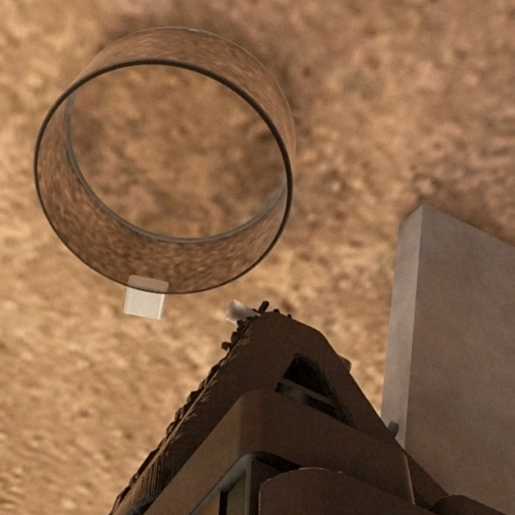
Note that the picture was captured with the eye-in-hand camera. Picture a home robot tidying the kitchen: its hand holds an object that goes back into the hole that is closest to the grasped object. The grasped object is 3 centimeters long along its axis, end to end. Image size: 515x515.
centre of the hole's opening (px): (392, 430)
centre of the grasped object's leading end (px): (346, 370)
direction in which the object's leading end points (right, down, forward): [0.85, 0.48, 0.23]
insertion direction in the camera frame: [0.88, 0.40, 0.26]
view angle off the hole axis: 62°
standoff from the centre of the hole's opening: 14.6 mm
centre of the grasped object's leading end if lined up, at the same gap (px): (335, 407)
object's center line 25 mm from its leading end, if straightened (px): (245, 328)
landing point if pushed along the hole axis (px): (402, 393)
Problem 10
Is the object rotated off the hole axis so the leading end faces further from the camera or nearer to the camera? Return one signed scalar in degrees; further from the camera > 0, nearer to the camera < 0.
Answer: -1
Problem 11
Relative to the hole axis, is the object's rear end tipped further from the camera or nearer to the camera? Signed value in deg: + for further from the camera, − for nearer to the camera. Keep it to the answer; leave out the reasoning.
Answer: 1
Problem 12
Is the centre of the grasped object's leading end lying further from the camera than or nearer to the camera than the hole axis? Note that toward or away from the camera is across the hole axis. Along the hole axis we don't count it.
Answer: further
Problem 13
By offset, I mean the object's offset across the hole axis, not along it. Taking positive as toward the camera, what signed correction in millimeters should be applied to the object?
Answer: +1.3 mm
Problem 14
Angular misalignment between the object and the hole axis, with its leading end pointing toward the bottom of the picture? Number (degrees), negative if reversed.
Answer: 5
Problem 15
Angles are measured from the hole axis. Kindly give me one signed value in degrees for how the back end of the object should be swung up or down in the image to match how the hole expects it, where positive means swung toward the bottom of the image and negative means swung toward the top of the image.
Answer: +5°
